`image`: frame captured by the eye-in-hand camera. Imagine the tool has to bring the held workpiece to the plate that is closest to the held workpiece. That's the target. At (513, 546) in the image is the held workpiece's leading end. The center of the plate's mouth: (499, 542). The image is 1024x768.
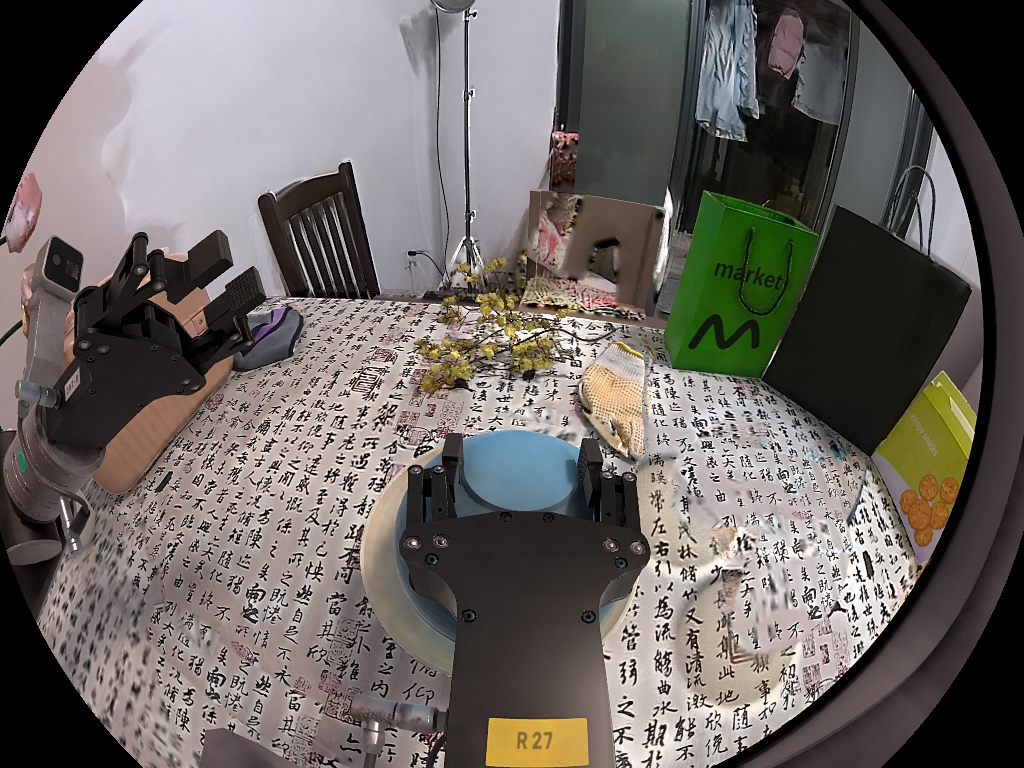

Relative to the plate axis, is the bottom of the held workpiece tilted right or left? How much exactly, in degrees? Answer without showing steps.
left, 1°
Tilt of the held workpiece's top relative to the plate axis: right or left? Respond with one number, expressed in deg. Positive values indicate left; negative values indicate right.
-1
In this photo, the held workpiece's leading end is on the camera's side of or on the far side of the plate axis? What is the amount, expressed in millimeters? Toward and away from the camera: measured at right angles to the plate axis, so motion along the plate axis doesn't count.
camera's side, 10 mm
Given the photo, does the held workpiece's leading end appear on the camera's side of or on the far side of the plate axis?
camera's side
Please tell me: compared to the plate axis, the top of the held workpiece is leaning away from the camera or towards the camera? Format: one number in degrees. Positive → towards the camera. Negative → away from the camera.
-11
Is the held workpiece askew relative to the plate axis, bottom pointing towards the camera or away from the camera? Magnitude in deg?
towards, 11°
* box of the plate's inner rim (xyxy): [364, 436, 635, 680]
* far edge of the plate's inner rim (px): (504, 436)
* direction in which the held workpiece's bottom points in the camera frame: [-0.05, 0.85, 0.52]
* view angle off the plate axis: 23°
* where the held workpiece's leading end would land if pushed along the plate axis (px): (512, 555)
